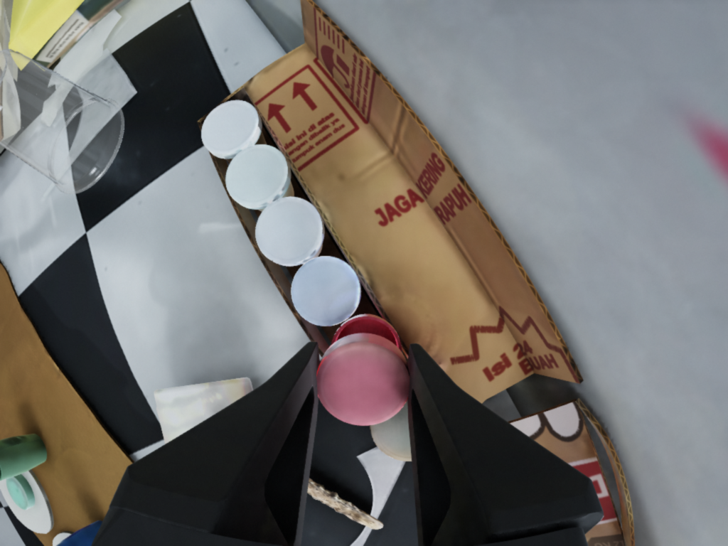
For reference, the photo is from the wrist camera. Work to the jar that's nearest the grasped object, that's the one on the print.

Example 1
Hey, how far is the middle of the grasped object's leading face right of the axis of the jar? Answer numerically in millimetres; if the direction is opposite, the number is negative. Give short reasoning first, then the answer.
Leading end at (363, 375), jar at (366, 351)
Gap along the axis ≈ 4.4 mm
Pushed straight on, it lands at (363, 372)
Its miss has a component of 2.3 px left
Scale that way ≈ 2.87 px/mm
Offset = 2.3 / 2.87 = 0.8 mm
=> -0.8
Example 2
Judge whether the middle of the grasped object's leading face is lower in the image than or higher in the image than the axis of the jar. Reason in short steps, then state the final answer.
Leading end at (363, 375), jar at (366, 351)
Gap along the axis ≈ 4.4 mm
Pushed straight on, it lands at (363, 372)
Its miss has a component of 20.9 px down in the image
Scale that way ≈ 2.81 px/mm
Offset = 20.9 / 2.81 = 7.4 mm
=> lower
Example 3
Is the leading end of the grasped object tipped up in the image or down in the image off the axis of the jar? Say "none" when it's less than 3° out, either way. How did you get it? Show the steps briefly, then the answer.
Leading end at (363, 375)
10 mm back along its center line: (362, 388)
If it were straight, that would be at (363, 380)
The difference has a component of 7.7 px down in the image
At about 3.1 px/mm, that's 7.7 / 3.1 = 2.5 mm
Its tail end leans asin(2.5 / 10) = 14° that way, so its leading end points up in the image
=> up
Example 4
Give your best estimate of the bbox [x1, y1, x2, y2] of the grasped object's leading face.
[319, 332, 408, 413]
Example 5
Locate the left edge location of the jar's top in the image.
(330, 351)
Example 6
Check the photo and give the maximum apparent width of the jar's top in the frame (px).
72 px
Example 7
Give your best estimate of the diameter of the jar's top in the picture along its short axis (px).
70 px
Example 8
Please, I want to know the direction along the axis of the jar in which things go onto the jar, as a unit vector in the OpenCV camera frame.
[0.01, 0.10, 0.99]
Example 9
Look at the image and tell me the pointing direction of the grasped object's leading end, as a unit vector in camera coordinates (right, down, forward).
[0.02, -0.15, 0.99]
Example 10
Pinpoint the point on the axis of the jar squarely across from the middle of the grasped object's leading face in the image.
(366, 353)
